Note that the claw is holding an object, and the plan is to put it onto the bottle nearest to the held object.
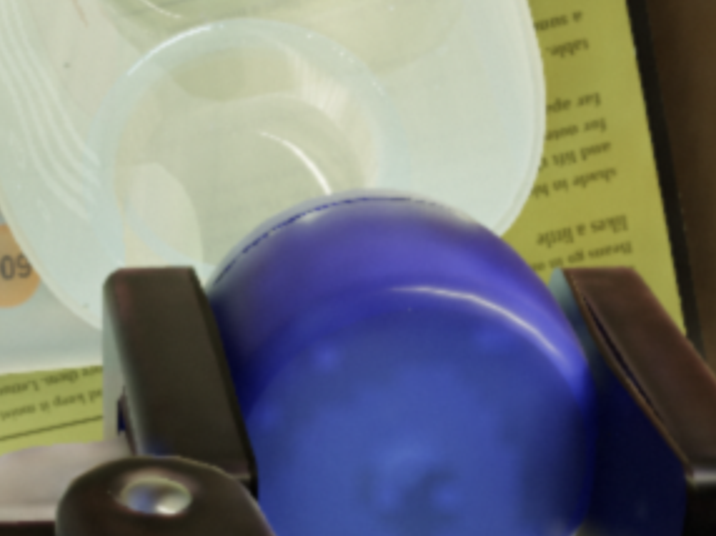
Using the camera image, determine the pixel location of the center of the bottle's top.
(245, 252)
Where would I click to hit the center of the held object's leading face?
(357, 350)
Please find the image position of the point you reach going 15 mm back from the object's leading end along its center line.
(392, 431)
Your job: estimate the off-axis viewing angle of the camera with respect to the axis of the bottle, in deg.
24
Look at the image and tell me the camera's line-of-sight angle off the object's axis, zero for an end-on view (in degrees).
26
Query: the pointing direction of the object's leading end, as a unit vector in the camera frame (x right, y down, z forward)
[-0.03, -0.43, 0.90]
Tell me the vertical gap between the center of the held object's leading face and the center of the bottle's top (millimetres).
28.1
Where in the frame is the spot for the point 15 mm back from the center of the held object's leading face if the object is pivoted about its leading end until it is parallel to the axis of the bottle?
(366, 439)
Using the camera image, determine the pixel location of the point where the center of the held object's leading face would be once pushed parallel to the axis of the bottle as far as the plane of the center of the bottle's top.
(343, 215)
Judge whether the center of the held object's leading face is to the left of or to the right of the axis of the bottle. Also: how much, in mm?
9.2 mm right
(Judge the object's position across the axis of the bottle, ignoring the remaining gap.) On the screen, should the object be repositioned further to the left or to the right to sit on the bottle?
It should be repositioned further to the left.
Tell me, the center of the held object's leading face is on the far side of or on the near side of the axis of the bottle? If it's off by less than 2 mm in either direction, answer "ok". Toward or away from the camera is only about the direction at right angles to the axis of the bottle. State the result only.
Near side
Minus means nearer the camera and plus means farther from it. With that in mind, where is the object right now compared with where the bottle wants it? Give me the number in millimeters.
-3.1 mm
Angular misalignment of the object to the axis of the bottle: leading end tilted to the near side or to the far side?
Far side
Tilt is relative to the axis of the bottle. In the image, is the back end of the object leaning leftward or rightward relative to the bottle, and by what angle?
Rightward, 7°
